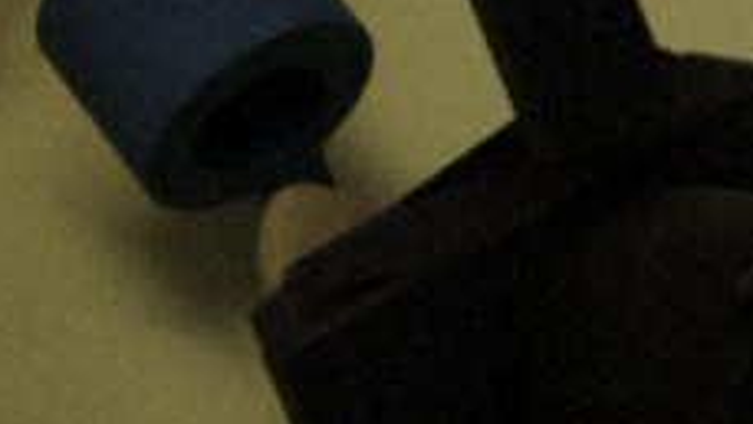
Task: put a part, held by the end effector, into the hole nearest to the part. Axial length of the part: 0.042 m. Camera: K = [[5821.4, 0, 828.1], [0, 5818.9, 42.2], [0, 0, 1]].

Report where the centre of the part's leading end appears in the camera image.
[283, 191]

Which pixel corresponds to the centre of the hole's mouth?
[261, 117]

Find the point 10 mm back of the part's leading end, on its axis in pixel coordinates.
[315, 242]

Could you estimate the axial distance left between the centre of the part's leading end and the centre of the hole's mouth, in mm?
11.3 mm

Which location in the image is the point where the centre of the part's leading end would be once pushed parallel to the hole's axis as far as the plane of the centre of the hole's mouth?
[243, 138]

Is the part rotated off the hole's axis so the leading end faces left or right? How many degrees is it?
Right, 5°

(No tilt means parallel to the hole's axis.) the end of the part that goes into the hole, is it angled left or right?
right

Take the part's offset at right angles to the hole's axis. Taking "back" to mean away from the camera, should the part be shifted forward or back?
forward

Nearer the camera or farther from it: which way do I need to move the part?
Nearer the camera.
